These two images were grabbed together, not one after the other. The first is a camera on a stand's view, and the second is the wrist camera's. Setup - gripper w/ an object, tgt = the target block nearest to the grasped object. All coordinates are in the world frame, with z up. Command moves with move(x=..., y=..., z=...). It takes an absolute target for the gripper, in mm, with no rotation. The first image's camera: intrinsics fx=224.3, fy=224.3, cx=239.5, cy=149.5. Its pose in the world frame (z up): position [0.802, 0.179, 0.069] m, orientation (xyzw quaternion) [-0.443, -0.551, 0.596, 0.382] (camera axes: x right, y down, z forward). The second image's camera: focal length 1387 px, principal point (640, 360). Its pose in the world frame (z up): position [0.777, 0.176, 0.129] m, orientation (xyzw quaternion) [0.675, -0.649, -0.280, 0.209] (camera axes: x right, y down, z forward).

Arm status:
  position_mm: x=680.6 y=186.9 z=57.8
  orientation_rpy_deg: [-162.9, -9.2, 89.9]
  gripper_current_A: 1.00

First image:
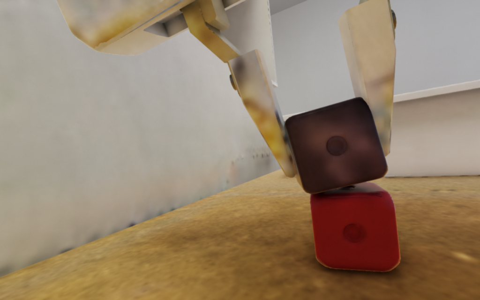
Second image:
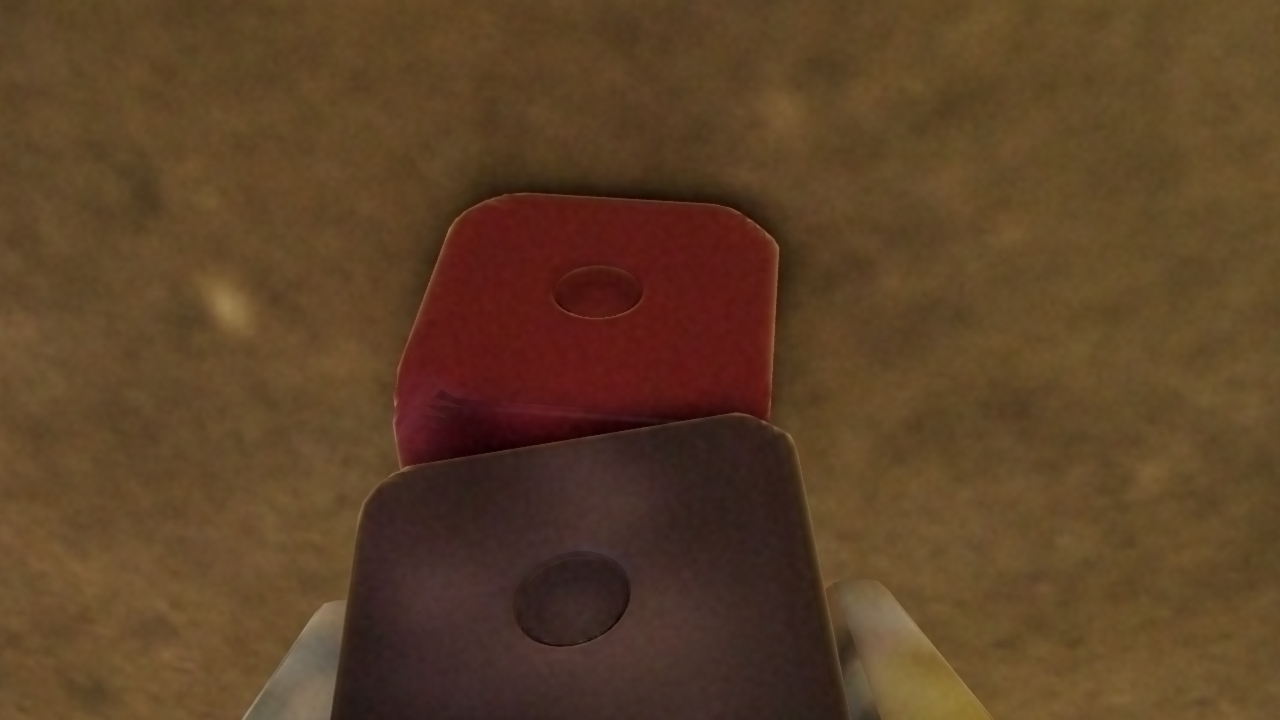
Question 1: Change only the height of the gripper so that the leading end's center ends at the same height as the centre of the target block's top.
move(x=680.6, y=186.9, z=54.8)
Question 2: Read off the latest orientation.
[-162.9, -9.2, 89.9]
